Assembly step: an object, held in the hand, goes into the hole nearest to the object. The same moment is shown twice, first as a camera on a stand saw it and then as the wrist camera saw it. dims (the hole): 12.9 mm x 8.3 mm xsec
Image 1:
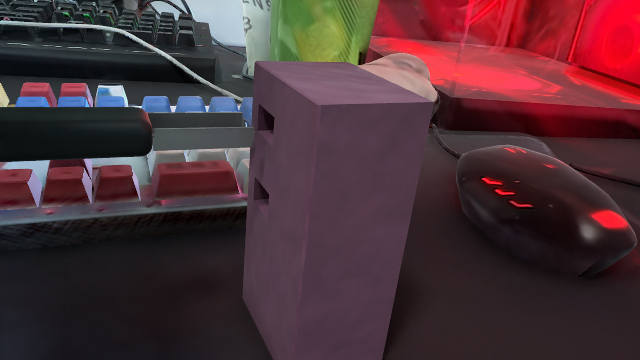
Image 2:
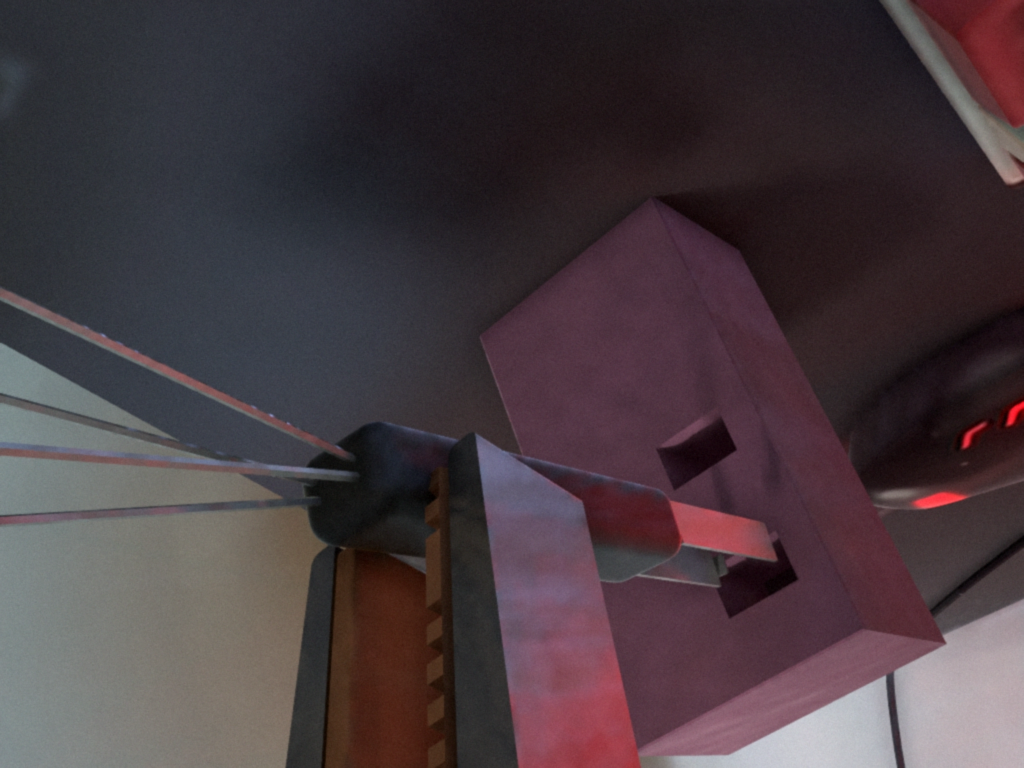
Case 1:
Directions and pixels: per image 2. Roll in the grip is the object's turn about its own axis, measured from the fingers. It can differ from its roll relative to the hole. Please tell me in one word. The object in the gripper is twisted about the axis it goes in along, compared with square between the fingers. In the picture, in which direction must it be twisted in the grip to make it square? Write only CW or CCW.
CCW
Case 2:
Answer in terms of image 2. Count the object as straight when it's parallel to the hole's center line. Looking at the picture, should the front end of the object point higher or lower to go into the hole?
lower
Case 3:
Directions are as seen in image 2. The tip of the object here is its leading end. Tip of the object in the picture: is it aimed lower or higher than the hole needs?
higher
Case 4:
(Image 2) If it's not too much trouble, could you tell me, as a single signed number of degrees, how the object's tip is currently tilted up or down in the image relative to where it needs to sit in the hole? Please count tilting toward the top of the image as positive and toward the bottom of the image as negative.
+2°
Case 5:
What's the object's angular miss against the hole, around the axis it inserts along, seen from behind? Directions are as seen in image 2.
6 degrees clockwise
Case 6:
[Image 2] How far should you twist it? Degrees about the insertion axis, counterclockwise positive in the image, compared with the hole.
+6
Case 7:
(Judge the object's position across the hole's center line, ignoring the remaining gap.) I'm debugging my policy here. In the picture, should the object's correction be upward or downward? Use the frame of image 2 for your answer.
Downward
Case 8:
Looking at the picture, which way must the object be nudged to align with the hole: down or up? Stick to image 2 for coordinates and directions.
Down
